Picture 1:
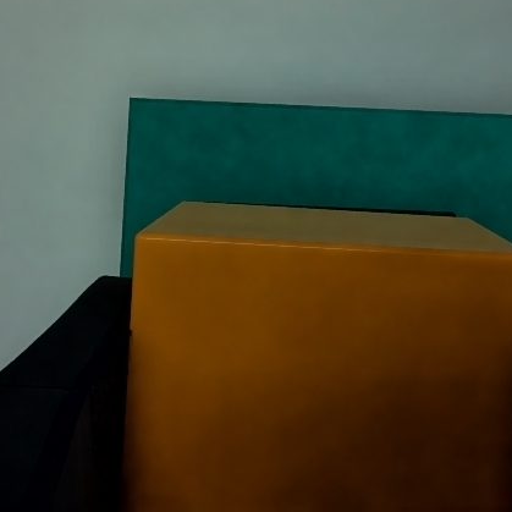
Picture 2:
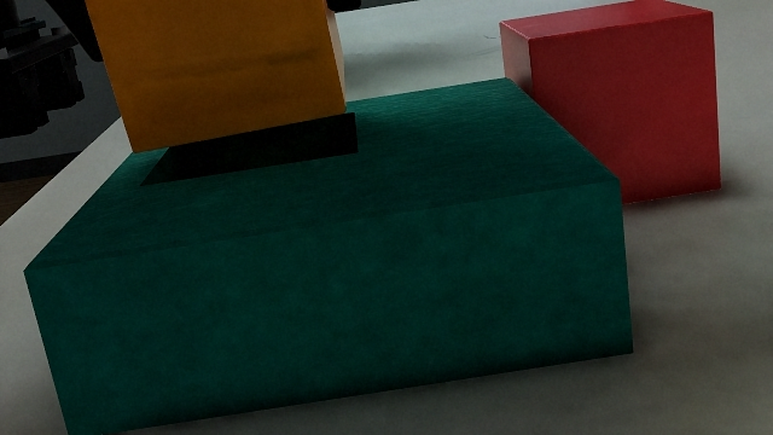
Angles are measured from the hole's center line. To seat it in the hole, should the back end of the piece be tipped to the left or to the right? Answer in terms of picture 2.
right

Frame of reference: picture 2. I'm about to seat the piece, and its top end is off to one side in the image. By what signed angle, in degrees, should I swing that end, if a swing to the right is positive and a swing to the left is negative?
3°

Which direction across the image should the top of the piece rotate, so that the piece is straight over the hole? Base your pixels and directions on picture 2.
Right

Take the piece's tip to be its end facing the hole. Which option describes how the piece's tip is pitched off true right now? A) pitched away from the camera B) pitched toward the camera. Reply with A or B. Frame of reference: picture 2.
A

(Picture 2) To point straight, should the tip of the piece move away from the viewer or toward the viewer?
toward

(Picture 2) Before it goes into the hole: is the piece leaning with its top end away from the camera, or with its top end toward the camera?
toward
